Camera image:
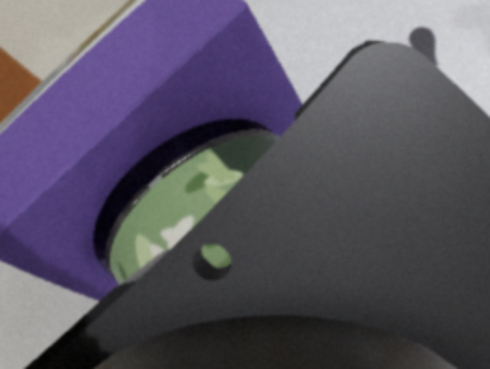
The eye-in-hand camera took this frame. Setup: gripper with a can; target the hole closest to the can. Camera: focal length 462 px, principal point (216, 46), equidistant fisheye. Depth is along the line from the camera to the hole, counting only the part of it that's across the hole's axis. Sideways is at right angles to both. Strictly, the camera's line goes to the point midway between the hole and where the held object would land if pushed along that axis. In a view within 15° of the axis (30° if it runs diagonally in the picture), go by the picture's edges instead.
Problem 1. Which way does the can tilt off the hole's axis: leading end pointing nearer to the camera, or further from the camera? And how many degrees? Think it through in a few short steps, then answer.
If it were straight, the can would be seen about 57° from end-on
It's seen about 61° from end-on
Its back end leans 61 - 57 = 4° further from the camera, so its leading end points nearer to the camera
=> Nearer, 4°
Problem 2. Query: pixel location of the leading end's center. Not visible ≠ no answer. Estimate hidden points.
(204, 216)
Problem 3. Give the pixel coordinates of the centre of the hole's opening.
(195, 210)
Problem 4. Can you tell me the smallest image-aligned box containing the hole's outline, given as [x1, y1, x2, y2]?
[93, 119, 281, 282]
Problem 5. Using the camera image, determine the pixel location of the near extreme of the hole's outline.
(148, 150)
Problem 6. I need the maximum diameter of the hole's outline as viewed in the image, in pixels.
217 px
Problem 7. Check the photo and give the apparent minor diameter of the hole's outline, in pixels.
124 px
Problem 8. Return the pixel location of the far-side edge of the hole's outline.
(228, 250)
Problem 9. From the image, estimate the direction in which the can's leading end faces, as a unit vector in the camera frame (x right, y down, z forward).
[-0.56, -0.46, 0.69]
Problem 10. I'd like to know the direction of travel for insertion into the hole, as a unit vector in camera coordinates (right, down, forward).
[-0.54, -0.41, 0.74]
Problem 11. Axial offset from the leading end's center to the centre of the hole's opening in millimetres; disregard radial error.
4.2 mm
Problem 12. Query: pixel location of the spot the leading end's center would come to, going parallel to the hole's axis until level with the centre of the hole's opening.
(198, 208)
